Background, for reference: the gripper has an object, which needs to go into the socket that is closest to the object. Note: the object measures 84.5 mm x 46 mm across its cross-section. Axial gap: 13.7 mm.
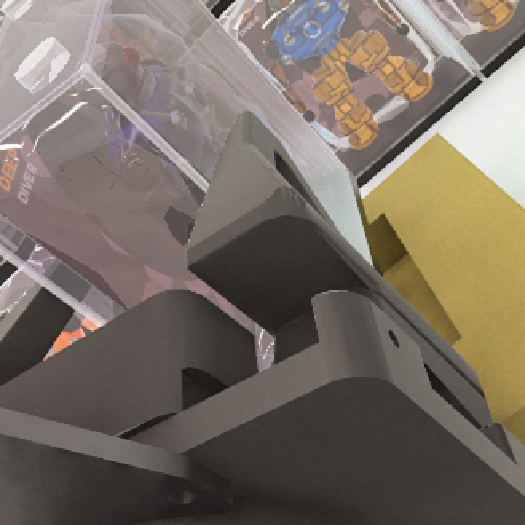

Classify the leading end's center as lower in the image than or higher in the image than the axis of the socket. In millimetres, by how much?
5.8 mm lower
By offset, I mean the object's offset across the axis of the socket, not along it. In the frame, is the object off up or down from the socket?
down
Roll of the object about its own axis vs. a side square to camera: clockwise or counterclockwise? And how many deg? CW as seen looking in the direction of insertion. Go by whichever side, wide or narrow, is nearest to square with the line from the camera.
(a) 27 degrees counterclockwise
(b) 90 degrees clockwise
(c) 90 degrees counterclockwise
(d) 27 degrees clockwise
d
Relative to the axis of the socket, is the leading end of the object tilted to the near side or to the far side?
Far side
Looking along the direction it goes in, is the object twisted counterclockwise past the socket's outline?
No.
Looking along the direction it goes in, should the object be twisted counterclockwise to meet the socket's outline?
Yes.
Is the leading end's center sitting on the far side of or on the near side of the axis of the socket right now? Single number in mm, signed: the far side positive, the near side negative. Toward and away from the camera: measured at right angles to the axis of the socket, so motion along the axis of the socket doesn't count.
0.4
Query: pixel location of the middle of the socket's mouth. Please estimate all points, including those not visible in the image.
[357, 312]
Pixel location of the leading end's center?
[315, 298]
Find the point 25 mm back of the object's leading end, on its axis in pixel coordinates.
[266, 252]
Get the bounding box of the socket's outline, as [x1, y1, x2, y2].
[288, 212, 462, 448]
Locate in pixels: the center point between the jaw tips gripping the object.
[184, 177]
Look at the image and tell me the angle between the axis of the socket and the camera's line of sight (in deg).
61
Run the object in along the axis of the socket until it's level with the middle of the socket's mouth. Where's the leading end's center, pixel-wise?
[344, 325]
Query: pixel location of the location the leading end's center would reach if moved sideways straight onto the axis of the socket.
[328, 285]
